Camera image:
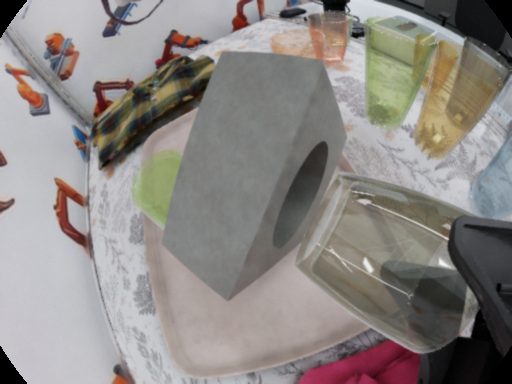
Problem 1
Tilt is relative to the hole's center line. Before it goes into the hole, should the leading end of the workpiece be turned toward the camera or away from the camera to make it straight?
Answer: toward

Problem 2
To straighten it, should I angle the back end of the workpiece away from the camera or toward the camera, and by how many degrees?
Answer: Away from the camera, 1.7 degrees

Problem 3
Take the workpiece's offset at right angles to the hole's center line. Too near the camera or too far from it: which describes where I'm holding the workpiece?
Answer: Too near the camera.

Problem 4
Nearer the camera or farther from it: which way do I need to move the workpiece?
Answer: Farther from it.

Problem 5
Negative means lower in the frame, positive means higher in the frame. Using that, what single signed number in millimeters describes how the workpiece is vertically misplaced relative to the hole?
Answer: -7.5 mm

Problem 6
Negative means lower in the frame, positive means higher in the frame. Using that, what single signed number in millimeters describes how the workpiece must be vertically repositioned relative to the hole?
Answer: +7.5 mm

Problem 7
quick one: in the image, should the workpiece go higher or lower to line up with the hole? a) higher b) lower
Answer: a
